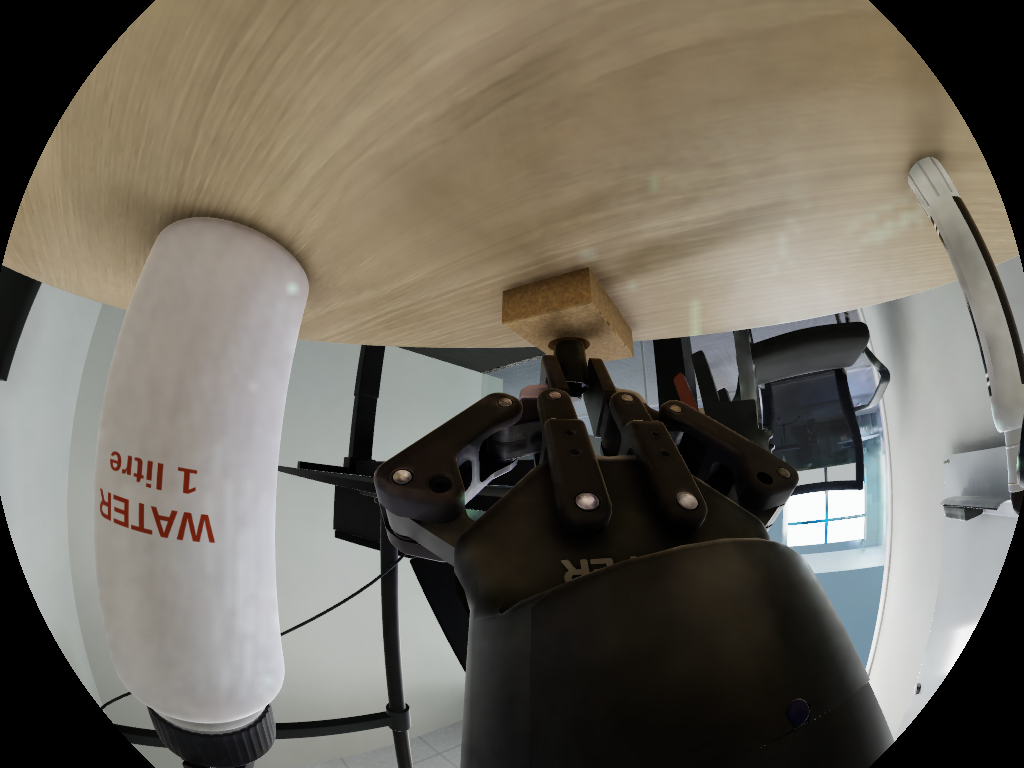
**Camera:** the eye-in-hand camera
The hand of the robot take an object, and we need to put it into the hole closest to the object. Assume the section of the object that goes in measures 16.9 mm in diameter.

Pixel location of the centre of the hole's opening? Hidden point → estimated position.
(568, 345)

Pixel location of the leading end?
(568, 347)

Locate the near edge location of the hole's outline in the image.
(568, 336)

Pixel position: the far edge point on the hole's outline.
(569, 352)

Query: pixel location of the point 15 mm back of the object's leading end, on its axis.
(570, 373)

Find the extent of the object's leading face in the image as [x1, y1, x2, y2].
[553, 338, 584, 354]

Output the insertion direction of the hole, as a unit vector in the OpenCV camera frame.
[0.02, -0.96, 0.27]

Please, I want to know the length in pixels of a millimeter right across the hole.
1.8

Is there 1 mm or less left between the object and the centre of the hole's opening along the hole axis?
no

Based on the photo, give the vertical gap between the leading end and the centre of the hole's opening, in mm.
5

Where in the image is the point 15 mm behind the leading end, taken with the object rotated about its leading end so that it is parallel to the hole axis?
(569, 375)

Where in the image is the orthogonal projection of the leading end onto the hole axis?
(569, 354)

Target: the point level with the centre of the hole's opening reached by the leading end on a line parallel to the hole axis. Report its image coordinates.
(568, 337)

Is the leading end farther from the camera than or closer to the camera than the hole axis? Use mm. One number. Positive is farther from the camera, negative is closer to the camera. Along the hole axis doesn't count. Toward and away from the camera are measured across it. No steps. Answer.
-10

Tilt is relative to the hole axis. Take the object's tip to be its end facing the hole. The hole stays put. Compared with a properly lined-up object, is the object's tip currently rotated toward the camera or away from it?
The tip is rotated 9° away from the camera.

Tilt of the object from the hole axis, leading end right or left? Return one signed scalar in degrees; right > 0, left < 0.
-1
